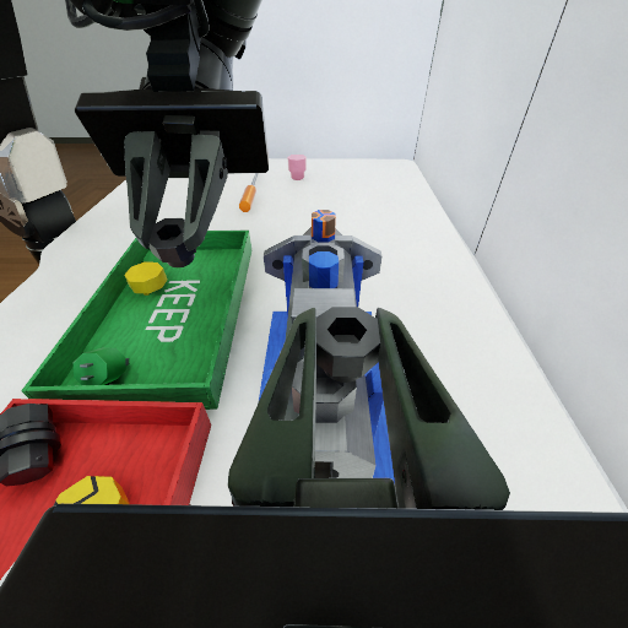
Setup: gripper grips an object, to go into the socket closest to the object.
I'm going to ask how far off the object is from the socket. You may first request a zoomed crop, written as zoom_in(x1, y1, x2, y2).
zoom_in(290, 300, 420, 430)
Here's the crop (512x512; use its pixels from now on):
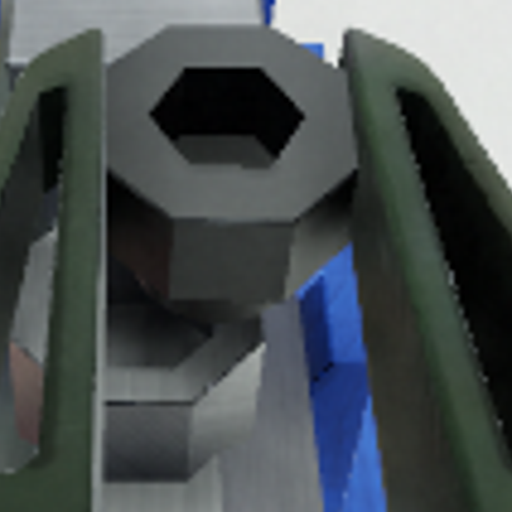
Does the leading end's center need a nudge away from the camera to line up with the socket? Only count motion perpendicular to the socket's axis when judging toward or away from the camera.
no
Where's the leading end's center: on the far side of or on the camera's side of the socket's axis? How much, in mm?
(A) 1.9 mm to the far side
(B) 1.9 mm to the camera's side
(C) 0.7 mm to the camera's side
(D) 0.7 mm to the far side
A
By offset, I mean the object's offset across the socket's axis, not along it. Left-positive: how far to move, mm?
7.8 mm
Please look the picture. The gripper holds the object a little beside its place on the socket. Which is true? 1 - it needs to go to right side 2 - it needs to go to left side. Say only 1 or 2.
2
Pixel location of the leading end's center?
(213, 256)
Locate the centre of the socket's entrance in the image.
(136, 296)
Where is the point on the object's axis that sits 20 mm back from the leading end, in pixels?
(226, 122)
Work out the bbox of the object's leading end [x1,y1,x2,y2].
[132, 193, 296, 324]
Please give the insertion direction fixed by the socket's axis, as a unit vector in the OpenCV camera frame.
[0.01, 0.74, 0.67]
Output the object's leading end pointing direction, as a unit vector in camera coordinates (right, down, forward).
[0.00, 0.72, 0.69]
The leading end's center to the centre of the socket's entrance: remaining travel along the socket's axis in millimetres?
5.0 mm
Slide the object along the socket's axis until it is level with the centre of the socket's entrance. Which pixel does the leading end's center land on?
(211, 286)
